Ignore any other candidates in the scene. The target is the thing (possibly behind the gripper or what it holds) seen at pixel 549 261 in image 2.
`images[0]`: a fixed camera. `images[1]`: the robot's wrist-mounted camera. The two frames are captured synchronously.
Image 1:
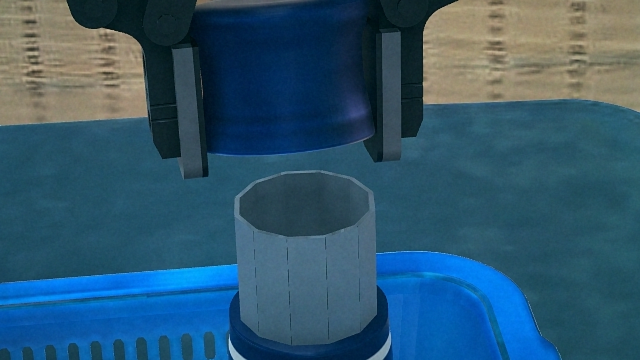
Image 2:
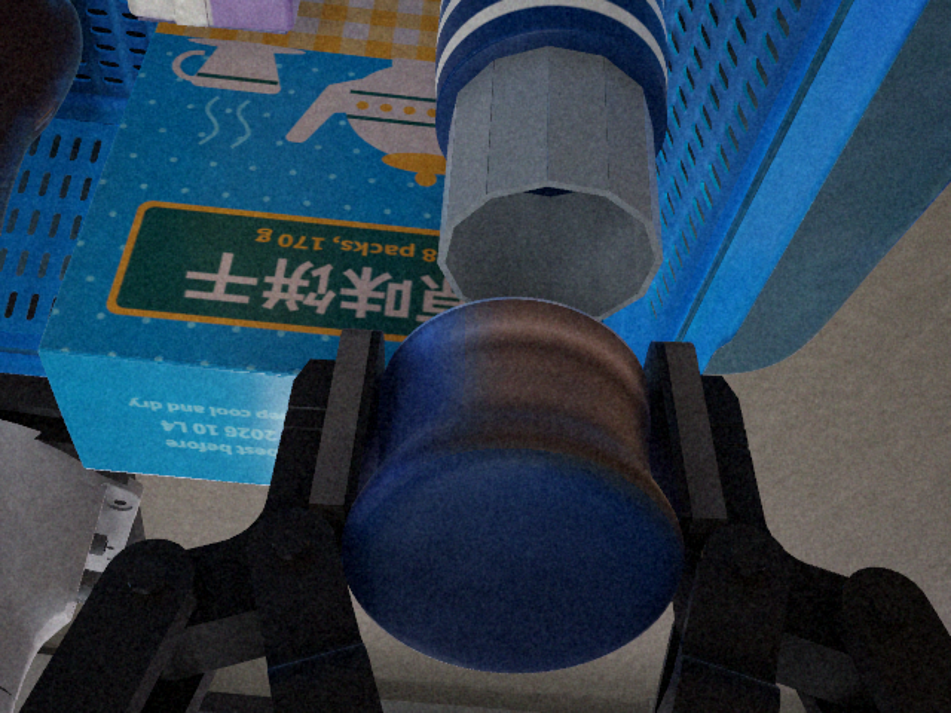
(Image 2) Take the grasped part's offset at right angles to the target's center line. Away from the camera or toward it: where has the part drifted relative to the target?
Away from it
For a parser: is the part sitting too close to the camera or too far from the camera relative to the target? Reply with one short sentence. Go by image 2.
It is too far from the camera.
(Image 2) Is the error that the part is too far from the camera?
Yes
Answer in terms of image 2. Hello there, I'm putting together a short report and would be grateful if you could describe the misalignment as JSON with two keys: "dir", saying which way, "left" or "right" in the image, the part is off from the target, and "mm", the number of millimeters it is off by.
{"dir": "left", "mm": 6}
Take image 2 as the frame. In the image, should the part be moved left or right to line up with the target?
Right
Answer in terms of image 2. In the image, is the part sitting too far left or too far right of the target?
Left
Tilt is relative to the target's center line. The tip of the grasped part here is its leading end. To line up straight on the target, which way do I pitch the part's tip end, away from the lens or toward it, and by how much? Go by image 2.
Toward the lens, 18°
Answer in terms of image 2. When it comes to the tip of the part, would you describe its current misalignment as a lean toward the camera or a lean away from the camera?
Away
